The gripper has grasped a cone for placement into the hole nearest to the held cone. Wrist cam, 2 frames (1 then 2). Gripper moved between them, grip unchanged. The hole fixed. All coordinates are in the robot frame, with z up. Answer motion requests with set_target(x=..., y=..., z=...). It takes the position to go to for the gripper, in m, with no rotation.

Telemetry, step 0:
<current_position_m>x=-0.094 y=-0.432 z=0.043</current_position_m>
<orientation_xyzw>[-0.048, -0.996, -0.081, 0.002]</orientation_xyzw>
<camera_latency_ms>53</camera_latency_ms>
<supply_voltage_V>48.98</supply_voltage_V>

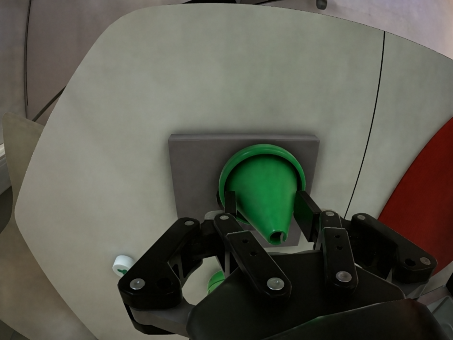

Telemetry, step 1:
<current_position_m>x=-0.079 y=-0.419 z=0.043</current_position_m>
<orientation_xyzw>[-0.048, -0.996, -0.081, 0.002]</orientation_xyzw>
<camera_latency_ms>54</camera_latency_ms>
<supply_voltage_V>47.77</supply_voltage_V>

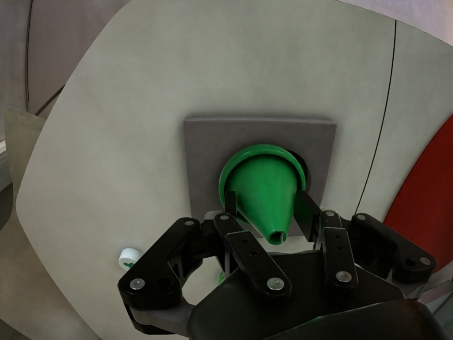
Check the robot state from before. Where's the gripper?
x=-0.079 y=-0.419 z=0.043
